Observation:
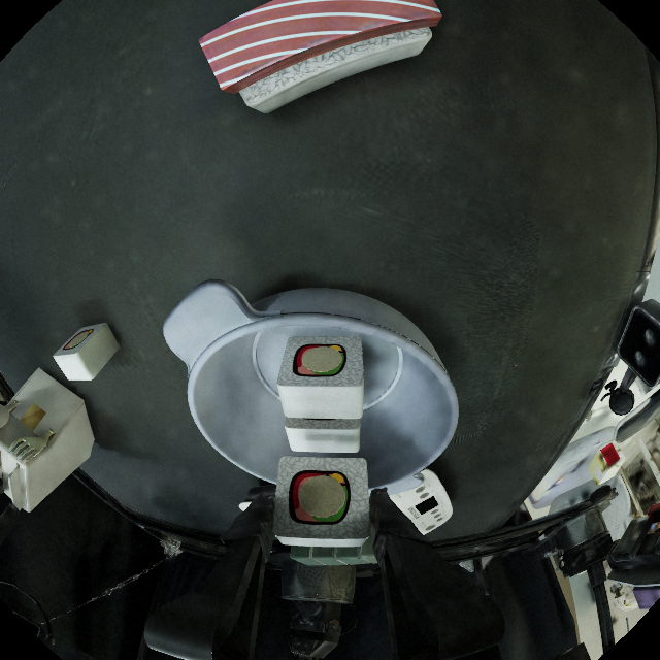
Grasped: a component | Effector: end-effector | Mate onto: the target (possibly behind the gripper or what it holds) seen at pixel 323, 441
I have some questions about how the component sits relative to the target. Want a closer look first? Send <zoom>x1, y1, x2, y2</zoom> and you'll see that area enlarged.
<zoom>200, 320, 450, 570</zoom>
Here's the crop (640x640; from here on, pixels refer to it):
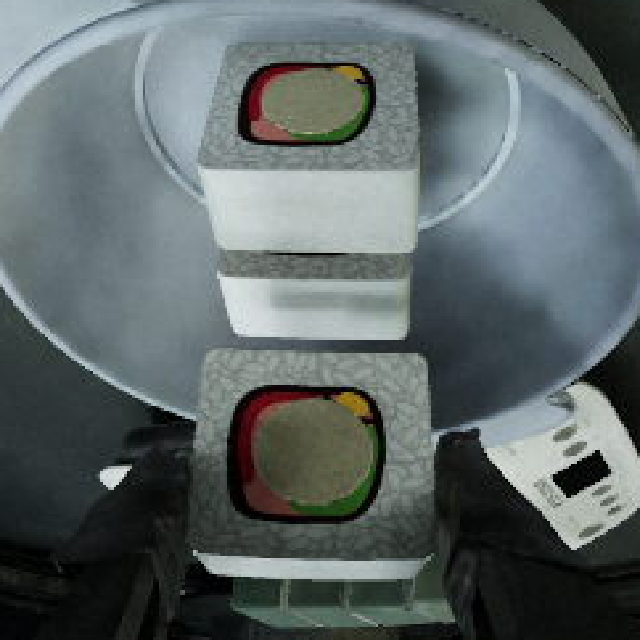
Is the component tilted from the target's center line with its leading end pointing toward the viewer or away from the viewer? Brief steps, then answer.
If it were straight, the component would be seen about 53° from end-on
It's seen about 58° from end-on
Its tail end leans 58 - 53 = 5° away from the viewer, so its leading end points toward the viewer
So: Toward
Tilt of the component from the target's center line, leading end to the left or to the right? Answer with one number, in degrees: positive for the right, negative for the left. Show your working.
Leading end at x=315, y=272
50 mm back along its center line: x=308, y=543
If it were straight, that would be at x=289, y=534
The difference has a component of 20.0 px to the right
At about 6.92 px/mm, that's 20.0 / 6.92 = 2.9 mm
Its tail end leans asin(2.9 / 50) = 3° that way, so its leading end points to the left
So: -3
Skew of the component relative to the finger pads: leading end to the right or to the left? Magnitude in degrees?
1 deg right
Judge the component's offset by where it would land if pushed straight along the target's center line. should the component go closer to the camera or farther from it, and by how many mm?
farther from the camera, 15.8 mm
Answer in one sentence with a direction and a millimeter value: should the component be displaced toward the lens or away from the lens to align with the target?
It should be displaced 15.8 mm away from the lens.
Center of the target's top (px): x=316, y=311
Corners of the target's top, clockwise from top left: x=219, y=276, x=407, y=280, x=406, y=341, x=236, y=336
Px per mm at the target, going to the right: 5.0
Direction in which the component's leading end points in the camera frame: [0.01, -0.63, 0.78]
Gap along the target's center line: 2.1 mm
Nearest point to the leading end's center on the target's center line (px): x=315, y=320
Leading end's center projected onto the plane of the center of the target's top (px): x=316, y=264
